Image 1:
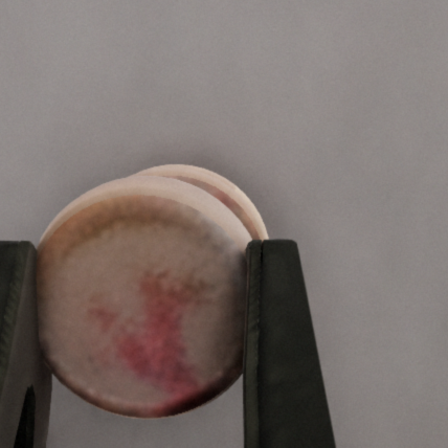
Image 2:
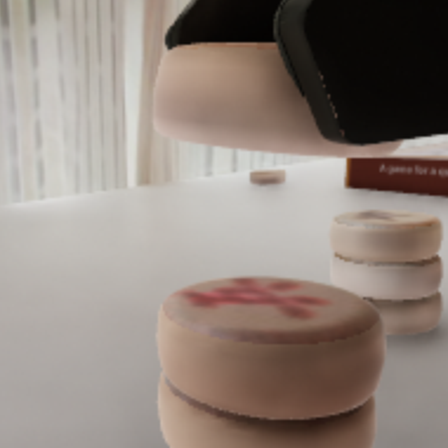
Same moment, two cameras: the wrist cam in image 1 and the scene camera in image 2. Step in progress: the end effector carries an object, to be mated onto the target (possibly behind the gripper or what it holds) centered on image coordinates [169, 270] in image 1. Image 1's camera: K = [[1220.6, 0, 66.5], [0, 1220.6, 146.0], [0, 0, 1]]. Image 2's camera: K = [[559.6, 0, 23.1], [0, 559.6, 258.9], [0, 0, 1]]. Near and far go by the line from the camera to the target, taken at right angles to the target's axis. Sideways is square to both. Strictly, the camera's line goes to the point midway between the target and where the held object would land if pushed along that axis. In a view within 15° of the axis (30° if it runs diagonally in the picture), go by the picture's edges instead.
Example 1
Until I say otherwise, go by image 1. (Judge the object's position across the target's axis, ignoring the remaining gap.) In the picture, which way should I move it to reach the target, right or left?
right
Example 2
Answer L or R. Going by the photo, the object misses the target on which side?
L
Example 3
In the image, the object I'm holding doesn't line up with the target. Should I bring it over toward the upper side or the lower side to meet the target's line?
lower
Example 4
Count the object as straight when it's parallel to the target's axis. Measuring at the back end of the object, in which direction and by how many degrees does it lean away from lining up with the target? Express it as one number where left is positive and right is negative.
+4°
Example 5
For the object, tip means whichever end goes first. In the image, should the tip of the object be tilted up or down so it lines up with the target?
down
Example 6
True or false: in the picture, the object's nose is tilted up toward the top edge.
True
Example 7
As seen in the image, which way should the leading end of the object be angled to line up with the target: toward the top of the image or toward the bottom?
bottom
